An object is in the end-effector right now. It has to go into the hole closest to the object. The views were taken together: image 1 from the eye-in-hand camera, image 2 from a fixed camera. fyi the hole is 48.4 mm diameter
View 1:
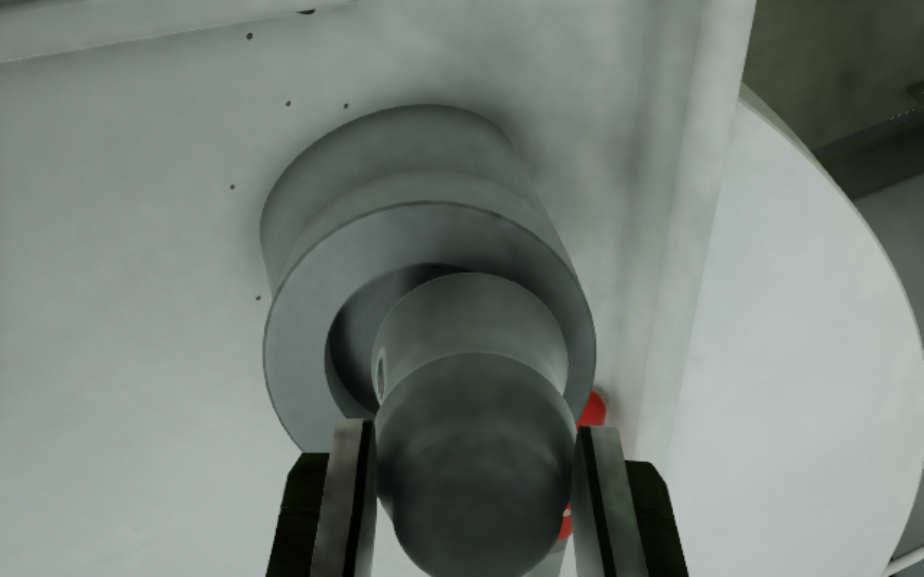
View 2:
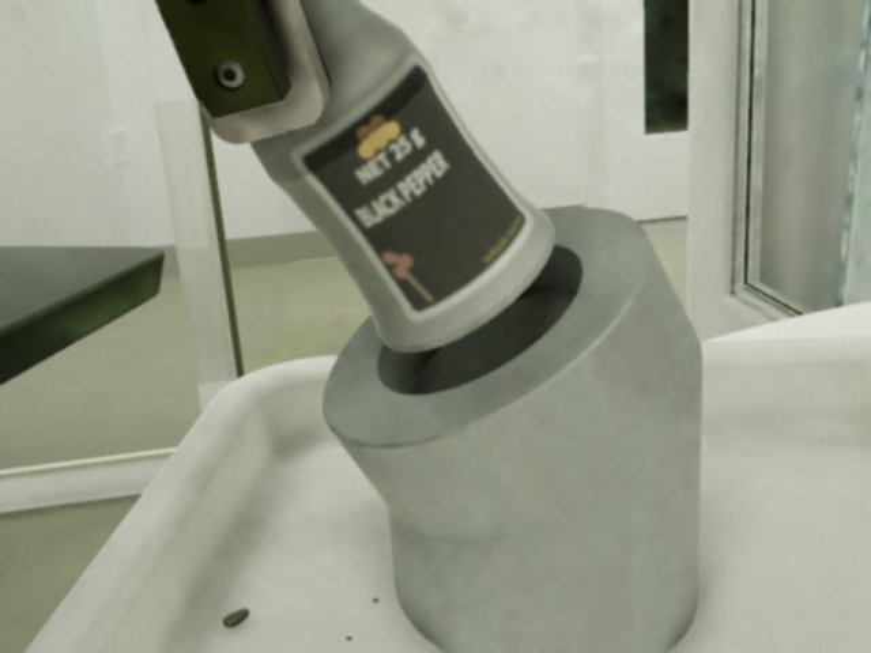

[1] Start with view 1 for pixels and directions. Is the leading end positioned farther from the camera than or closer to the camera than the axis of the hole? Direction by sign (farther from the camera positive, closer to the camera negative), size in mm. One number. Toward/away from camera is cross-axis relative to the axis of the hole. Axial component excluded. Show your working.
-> View 1: leading end at (469, 364), hole at (430, 362)
View 2: leading end at (467, 282), hole at (476, 315)
Let g be the gap along the axis, d the offset away from view 1's camera, and s the offset to the right in view 1
s ≈ 8.8 mm
In view 1 it looks 0.7 mm out along the axis: 0.42 g + 0.91 d - 0.04 s = 0.7
In view 2 it looks 7.0 mm out along the axis: 0.9 g - 0.13 d + 0.42 s = 7.0
Solving: g = 3.6 mm, d = -0.5 mm
So: -0.5
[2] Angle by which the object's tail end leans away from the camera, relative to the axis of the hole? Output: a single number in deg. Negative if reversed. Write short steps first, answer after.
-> If it were straight, the object would be seen about 25° from end-on
It's seen about 21° from end-on
Its tail end leans 25 - 21 = 4° closer to the camera, so its leading end points farther from the camera
So: -4
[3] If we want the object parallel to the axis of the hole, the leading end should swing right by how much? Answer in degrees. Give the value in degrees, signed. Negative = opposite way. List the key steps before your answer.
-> Leading end at (469, 364)
50 mm back along its center line: (475, 465)
If it were straight, that would be at (480, 481)
The difference has a component of 4.8 px left
At about 5.53 px/mm, that's 4.8 / 5.53 = 0.9 mm
Its tail end leans asin(0.9 / 50) = 1° that way, so its leading end points right
So: -1
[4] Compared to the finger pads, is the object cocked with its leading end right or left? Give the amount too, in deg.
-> 1 degree left
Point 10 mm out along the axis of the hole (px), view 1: (430, 381)
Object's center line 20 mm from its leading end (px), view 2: (415, 211)
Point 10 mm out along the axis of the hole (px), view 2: (453, 278)
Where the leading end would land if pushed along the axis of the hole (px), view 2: (475, 295)
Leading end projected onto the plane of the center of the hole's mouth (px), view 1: (468, 358)
